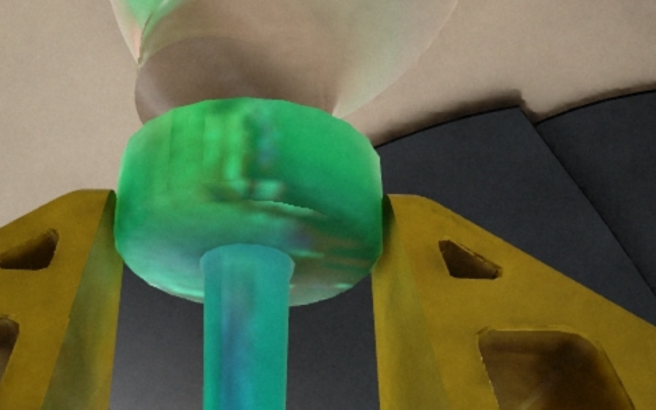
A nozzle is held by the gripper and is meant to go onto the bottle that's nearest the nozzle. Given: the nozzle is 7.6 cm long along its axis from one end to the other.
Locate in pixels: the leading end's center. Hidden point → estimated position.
[250, 169]

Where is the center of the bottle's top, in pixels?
[226, 113]

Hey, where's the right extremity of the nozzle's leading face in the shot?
[375, 184]

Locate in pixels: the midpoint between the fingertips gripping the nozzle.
[248, 213]

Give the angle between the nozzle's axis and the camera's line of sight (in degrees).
58

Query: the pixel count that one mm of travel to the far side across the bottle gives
5.7

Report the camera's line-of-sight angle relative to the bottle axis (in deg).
44

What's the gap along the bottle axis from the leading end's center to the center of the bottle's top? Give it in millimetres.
5.2 mm

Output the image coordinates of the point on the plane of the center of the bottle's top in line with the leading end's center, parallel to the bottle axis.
[258, 140]

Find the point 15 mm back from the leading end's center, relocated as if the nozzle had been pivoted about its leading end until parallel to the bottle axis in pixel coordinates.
[225, 264]

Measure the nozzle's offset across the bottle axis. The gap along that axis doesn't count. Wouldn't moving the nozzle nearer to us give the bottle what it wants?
Yes

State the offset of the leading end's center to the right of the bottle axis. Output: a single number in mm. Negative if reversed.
4.9

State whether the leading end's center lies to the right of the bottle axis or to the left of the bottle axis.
right

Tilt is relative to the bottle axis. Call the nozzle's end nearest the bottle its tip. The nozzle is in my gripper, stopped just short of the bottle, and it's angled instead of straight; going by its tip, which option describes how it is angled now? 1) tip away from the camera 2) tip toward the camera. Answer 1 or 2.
2

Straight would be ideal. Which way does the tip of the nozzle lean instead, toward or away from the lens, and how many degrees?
Toward the lens, 10°
